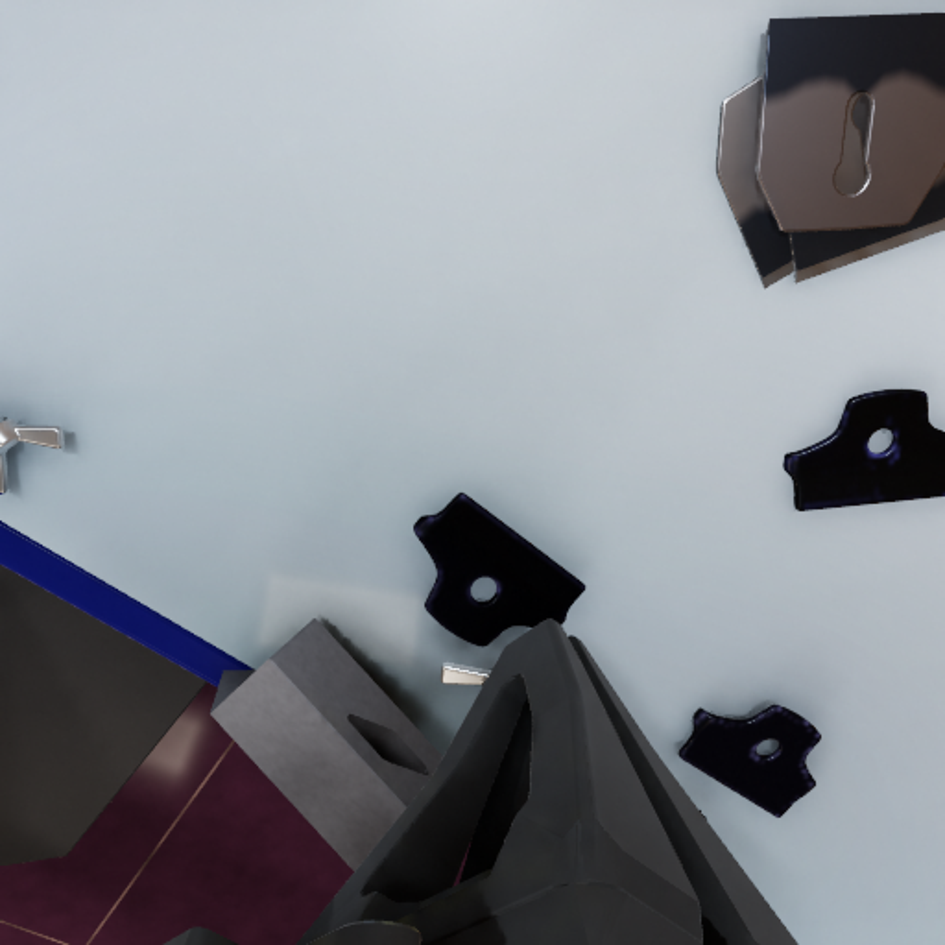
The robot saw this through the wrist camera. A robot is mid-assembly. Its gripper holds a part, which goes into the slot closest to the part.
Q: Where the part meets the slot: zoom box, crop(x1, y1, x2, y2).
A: crop(310, 610, 580, 880)
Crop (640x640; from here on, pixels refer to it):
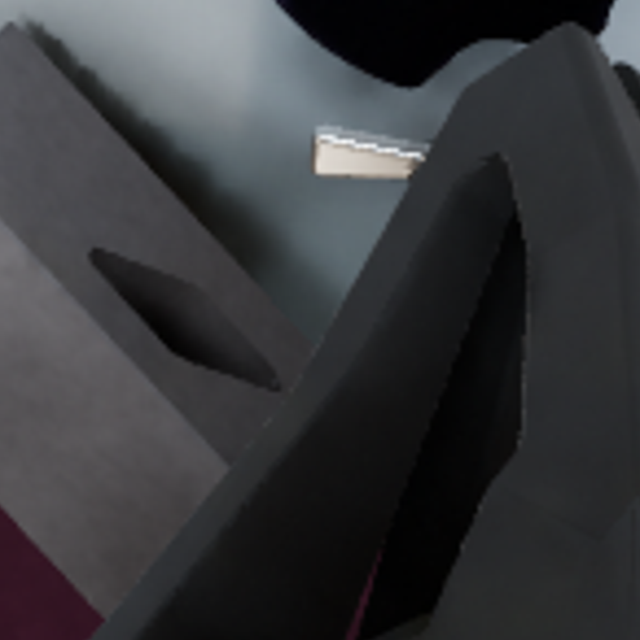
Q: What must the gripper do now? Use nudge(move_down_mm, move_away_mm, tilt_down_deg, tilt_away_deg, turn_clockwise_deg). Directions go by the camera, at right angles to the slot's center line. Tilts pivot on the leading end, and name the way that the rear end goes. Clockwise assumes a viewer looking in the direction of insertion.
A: nudge(-3.9, 0.2, -1, -3, 0)
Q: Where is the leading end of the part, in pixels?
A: (385, 227)
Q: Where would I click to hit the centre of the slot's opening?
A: (187, 320)
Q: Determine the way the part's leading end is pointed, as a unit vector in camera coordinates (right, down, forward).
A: [-0.68, 0.59, 0.42]
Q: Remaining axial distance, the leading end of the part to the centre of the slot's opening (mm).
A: 27.6 mm
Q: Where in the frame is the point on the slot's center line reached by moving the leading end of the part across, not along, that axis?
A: (362, 191)
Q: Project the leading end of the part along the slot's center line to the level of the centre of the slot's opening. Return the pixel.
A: (207, 354)
